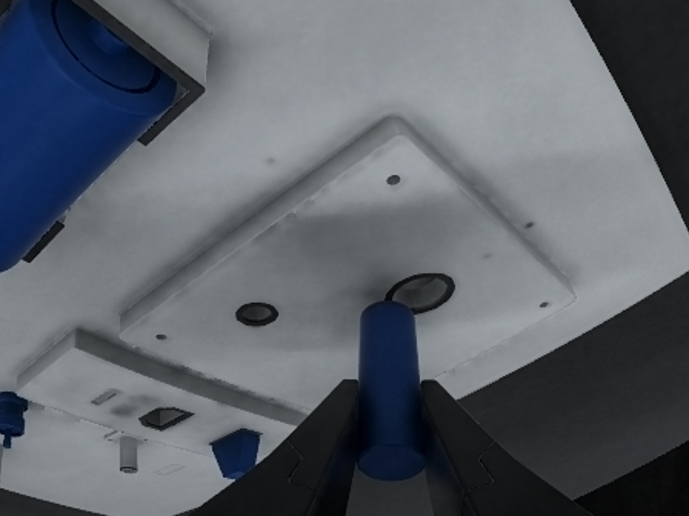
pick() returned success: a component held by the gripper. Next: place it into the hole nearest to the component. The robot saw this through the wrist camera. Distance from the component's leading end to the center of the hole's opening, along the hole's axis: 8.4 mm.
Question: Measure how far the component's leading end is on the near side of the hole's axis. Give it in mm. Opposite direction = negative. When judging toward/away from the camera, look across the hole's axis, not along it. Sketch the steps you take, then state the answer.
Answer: Leading end at [387, 319], hole at [420, 294]
Gap along the axis ≈ 8.4 mm
Pushed straight in, it lands at [381, 296]
Its miss has a component of 7.7 px to the near side
Scale that way ≈ 1.79 px/mm
Offset = 7.7 / 1.79 = 4.3 mm
Final answer: +4.3
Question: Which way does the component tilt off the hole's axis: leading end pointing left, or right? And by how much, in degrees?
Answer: 8° right
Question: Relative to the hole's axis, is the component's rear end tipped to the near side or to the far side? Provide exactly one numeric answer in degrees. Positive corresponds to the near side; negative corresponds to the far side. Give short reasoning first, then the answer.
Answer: If it were straight, the component would be seen about 59° from end-on
It's seen about 43° from end-on
Its rear end leans 59 - 43 = 16° to the near side, so its leading end points to the far side
Final answer: +16
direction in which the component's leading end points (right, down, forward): [-0.04, -0.48, 0.88]
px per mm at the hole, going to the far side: 1.8
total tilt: 19°
